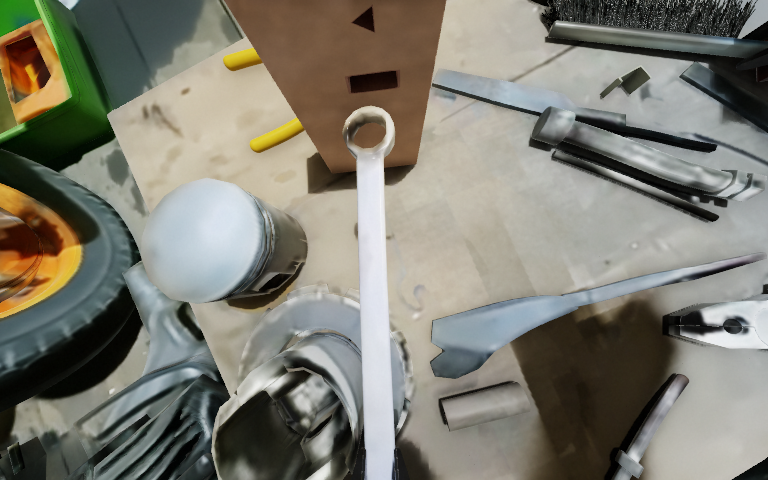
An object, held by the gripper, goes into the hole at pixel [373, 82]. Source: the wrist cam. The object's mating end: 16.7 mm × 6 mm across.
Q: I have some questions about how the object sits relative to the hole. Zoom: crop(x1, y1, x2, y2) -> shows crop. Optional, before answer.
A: crop(160, 0, 620, 460)
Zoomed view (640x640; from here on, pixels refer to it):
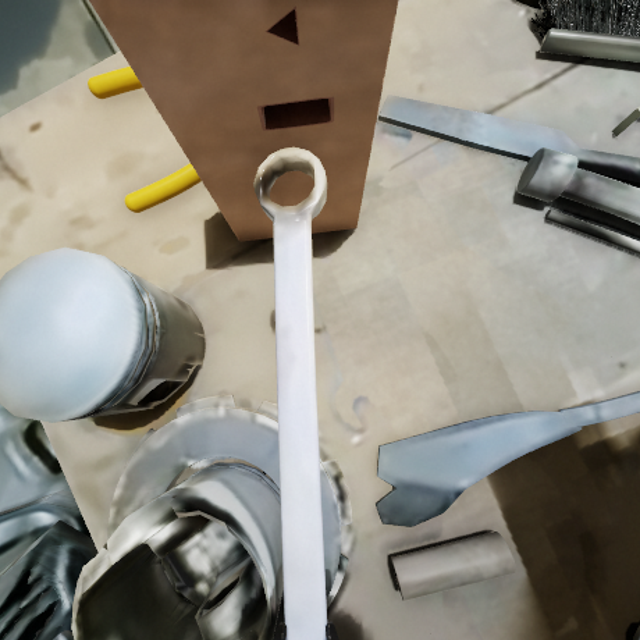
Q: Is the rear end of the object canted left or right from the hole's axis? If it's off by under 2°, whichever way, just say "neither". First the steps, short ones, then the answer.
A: Leading end at (290,154)
50 mm back along its center line: (297,367)
If it were straight, that would be at (311,366)
The difference has a component of 15.2 px left
At about 4.58 px/mm, that's 15.2 / 4.58 = 3.3 mm
Its rear end leans asin(3.3 / 50) = 4° that way, so its leading end points right
So: Left
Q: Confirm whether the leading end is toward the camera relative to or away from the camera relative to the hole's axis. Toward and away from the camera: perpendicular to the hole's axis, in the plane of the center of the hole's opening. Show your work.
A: Leading end at (290,154), hole at (297,114)
Gap along the axis ≈ 22.5 mm
Pushed straight in, it lands at (282,72)
Its miss has a component of 43.7 px toward the camera
Scale that way ≈ 3.19 px/mm
Offset = 43.7 / 3.19 = 13.7 mm
So: Toward
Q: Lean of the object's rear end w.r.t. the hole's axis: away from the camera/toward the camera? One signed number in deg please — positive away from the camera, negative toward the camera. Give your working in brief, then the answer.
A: If it were straight, the object would be seen about 53° from end-on
It's seen about 57° from end-on
Its rear end leans 57 - 53 = 4° away from the camera, so its leading end points toward the camera
So: 4
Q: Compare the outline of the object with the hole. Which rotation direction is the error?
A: Counterclockwise
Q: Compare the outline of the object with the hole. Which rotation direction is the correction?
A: Clockwise
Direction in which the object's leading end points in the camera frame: [-0.03, -1.00, 0.09]
